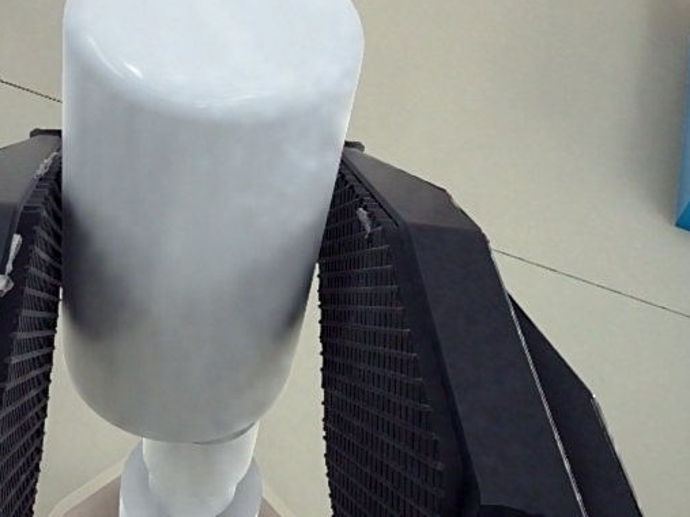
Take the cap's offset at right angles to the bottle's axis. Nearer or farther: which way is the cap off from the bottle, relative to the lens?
Nearer
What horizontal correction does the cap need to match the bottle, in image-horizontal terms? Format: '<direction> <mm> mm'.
right 3.7 mm
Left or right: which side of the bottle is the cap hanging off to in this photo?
left
